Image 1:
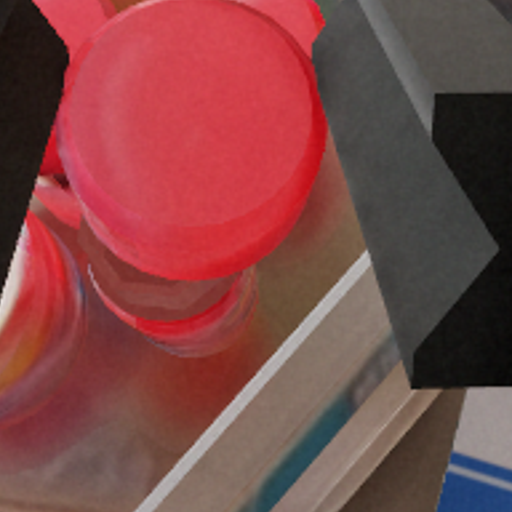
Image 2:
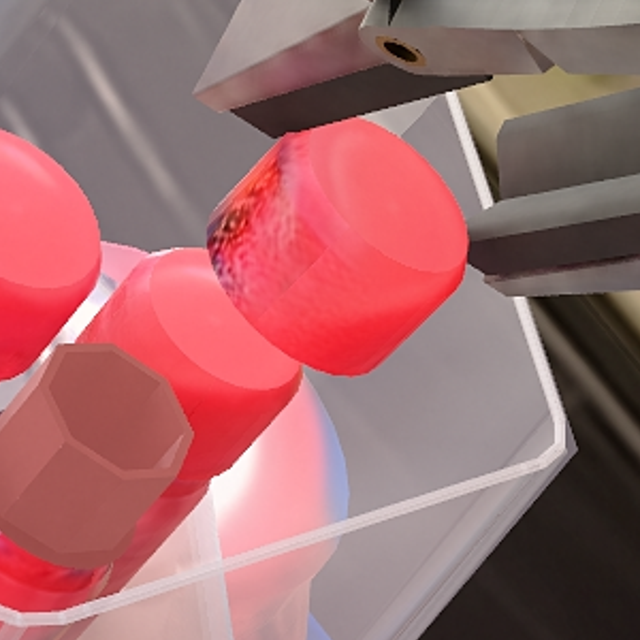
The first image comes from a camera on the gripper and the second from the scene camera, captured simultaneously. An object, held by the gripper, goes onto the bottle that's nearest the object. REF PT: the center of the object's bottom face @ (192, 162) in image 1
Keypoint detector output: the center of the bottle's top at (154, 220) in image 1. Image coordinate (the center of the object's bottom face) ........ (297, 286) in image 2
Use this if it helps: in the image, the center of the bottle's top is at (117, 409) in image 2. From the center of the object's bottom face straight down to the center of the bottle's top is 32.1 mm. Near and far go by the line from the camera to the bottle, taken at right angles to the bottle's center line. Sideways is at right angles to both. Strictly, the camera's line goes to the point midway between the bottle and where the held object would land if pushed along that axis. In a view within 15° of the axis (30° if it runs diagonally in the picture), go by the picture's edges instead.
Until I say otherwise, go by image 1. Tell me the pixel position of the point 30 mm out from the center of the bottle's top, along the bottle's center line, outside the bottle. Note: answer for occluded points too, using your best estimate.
(128, 173)
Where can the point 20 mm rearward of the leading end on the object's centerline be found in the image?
(191, 107)
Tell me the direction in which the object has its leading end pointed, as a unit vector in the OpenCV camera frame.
[-0.03, 0.27, 0.96]
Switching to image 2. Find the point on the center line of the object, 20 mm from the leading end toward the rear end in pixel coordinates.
(392, 189)
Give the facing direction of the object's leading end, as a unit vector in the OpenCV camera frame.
[-0.60, 0.60, 0.53]
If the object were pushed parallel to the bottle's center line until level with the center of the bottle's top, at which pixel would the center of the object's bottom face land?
(169, 433)
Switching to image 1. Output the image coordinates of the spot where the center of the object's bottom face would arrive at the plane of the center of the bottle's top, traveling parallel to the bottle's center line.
(207, 214)
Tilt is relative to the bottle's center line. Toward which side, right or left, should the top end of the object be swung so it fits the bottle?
left
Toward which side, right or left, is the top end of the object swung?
right
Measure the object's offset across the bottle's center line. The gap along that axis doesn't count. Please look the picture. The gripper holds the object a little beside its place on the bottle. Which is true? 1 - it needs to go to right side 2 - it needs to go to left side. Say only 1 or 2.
2
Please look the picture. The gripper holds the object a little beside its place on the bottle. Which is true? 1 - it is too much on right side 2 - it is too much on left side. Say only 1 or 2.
1
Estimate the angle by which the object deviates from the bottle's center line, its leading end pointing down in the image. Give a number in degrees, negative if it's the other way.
3
